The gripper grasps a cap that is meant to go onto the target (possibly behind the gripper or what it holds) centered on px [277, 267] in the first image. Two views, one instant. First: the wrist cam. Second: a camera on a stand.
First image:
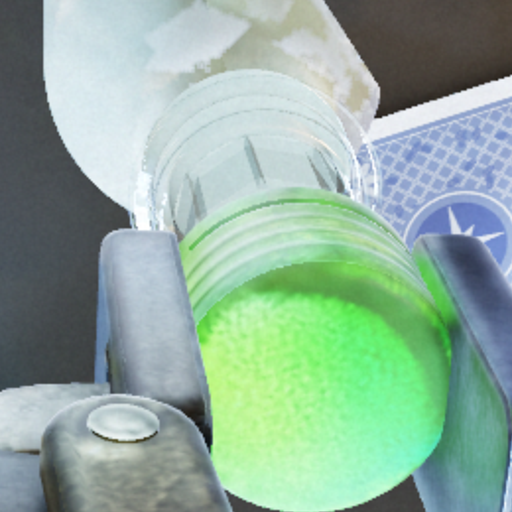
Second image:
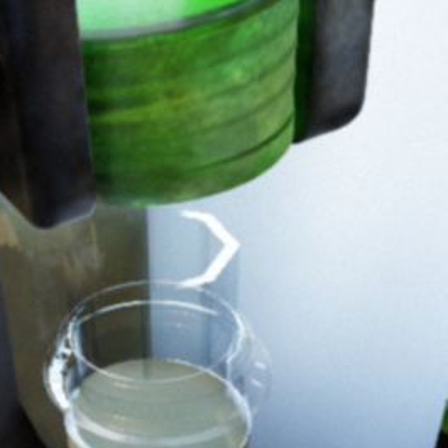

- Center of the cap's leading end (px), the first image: x=287, y=308
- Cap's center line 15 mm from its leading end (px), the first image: x=312, y=380
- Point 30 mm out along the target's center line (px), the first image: x=320, y=399
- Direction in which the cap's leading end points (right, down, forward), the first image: [-0.01, -0.36, 0.93]
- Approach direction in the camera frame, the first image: [0.01, -0.35, 0.94]
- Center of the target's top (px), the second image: x=146, y=248
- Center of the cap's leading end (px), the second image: x=159, y=148
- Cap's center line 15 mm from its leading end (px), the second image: x=153, y=20
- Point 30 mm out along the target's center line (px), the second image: x=138, y=15
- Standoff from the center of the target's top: 1.5 cm
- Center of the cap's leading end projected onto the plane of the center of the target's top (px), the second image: x=162, y=252
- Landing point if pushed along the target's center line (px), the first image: x=269, y=251
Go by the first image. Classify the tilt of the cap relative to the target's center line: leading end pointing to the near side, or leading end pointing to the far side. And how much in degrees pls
Near side, 1 degree
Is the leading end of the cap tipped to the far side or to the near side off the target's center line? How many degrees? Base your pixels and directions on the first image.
Near side, 1 degree
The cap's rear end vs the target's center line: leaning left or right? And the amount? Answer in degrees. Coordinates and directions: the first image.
Right, 1 degree
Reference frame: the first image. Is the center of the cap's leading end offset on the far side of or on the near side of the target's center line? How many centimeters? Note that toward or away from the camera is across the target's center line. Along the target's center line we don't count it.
Near side, 0.2 cm
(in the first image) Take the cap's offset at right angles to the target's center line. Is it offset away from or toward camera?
Toward
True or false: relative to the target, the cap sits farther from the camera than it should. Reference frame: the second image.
False
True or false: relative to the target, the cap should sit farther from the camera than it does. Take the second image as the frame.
True
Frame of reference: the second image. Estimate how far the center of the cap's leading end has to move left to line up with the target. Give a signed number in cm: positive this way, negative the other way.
0.2
